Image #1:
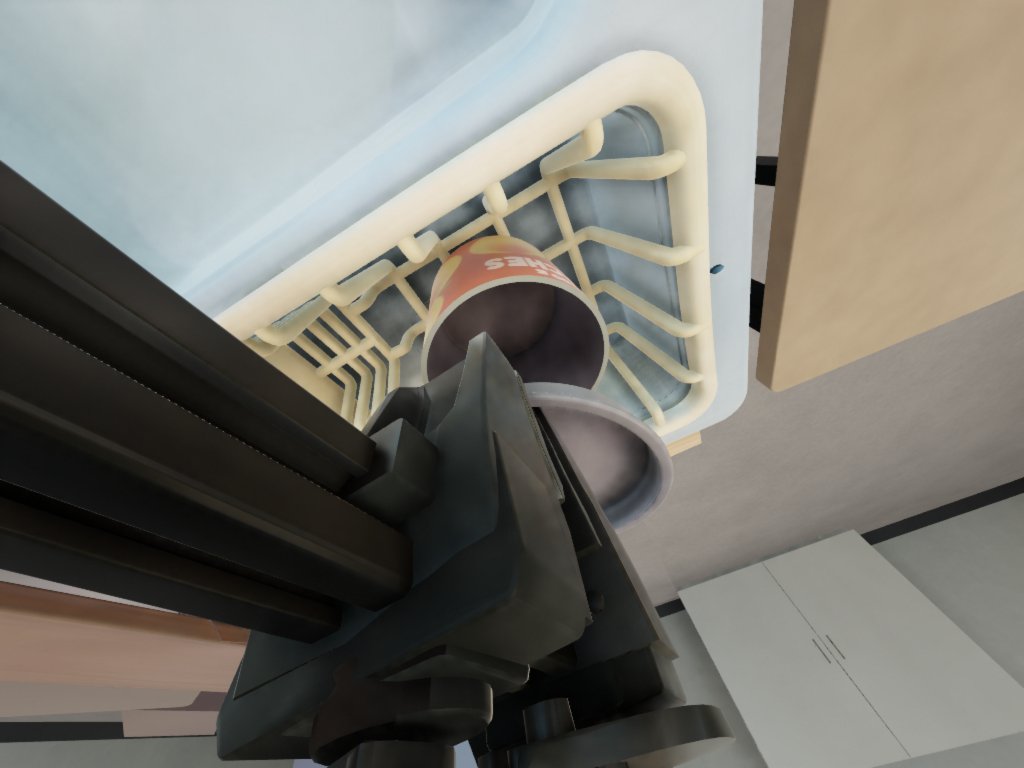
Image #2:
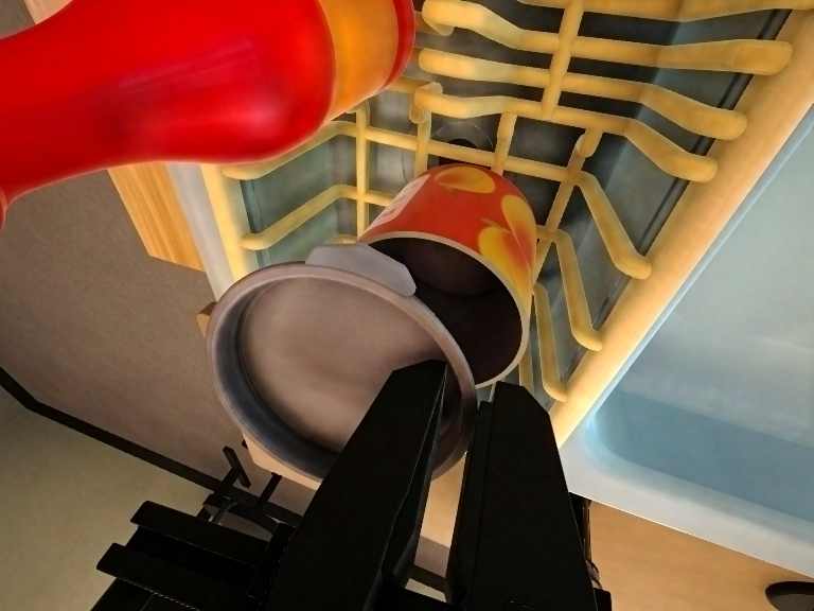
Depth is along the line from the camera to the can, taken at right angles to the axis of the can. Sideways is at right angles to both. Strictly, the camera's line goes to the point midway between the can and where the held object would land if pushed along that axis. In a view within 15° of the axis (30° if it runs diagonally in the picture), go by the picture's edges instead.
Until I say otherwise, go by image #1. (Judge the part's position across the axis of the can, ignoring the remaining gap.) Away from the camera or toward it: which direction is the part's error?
Away from the camera.
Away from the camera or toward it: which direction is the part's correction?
Toward the camera.
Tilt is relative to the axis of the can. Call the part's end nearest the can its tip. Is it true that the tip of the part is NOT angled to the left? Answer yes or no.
yes
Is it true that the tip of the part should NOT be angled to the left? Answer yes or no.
no
